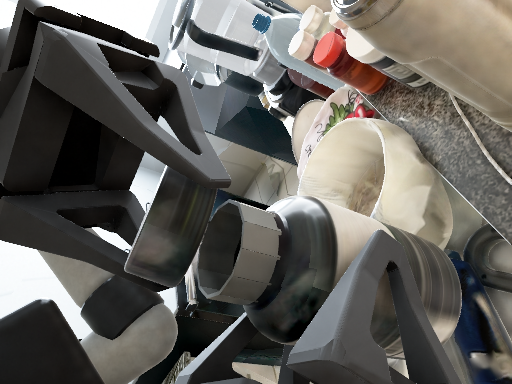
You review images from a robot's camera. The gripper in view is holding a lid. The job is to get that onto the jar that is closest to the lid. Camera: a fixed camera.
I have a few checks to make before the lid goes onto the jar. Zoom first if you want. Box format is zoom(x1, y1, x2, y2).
zoom(80, 100, 310, 330)
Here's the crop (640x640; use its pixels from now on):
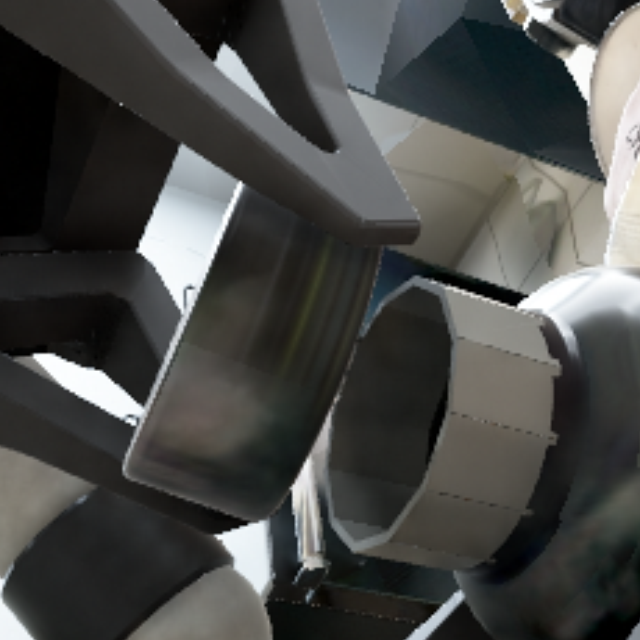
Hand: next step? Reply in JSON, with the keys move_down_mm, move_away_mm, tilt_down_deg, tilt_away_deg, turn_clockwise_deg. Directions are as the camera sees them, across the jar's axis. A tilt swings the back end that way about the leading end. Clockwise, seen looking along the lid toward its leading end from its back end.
{"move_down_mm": 3.8, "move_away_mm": -1.4, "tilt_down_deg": 6, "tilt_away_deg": -12, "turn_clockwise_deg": 0}
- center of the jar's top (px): [383, 410]
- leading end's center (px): [321, 367]
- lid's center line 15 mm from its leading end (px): [221, 330]
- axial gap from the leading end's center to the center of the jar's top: 11 mm
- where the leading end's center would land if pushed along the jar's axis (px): [386, 384]
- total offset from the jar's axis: 4 mm
